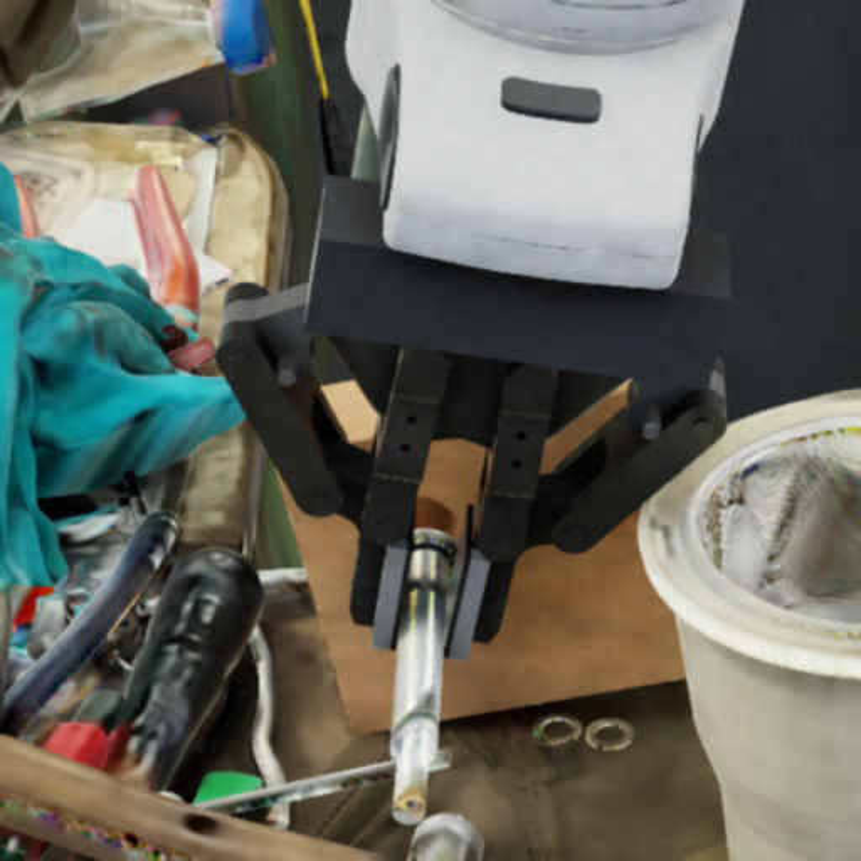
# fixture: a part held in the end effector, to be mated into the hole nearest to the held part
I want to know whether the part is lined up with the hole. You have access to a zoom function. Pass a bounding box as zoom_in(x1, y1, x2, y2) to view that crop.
zoom_in(250, 480, 600, 830)
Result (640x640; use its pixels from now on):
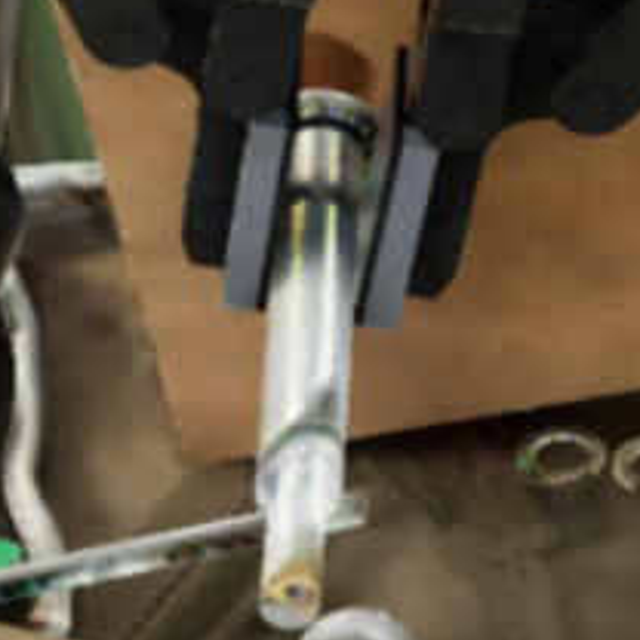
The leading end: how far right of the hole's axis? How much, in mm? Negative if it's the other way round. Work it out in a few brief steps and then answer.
Leading end at (322, 135), hole at (302, 97)
Gap along the axis ≈ 10.0 mm
Pushed straight in, it lands at (323, 97)
Its miss has a component of 21.0 px right
Scale that way ≈ 6.7 px/mm
Offset = 21.0 / 6.7 = 3.1 mm
Answer: 3.1
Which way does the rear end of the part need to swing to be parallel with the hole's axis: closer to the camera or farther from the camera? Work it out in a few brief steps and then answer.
Leading end at (322, 135)
50 mm back along its center line: (306, 370)
If it were straight, that would be at (317, 331)
The difference has a component of 41.2 px farther from the camera
At about 5.73 px/mm, that's 41.2 / 5.73 = 7.2 mm
Its rear end leans asin(7.2 / 50) = 8° that way, so its leading end points closer to the camera
Answer: closer
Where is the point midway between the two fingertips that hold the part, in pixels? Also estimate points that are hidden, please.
(315, 243)
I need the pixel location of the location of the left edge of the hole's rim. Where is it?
(221, 95)
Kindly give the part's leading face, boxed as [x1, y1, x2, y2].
[257, 85, 387, 184]
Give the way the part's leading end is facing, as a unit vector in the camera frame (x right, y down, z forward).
[0.04, -0.64, 0.77]
